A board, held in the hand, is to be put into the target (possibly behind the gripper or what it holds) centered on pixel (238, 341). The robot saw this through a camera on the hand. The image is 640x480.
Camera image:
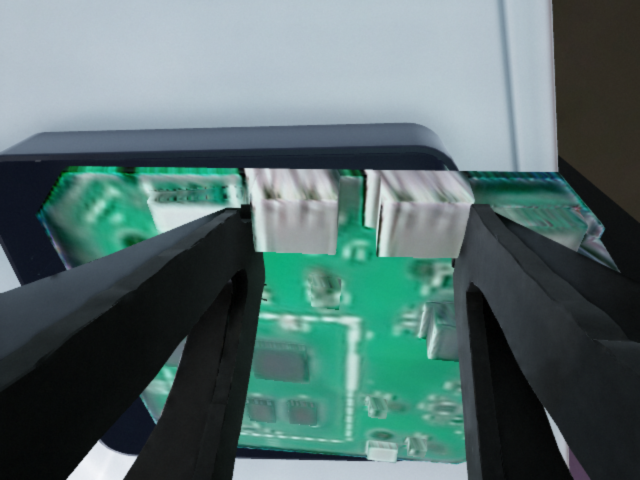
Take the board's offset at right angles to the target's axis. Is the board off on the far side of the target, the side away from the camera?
No

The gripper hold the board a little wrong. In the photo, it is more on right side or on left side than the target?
Right side

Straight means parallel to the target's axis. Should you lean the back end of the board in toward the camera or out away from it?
toward

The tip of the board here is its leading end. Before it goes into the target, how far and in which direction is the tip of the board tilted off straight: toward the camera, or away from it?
9° toward the camera
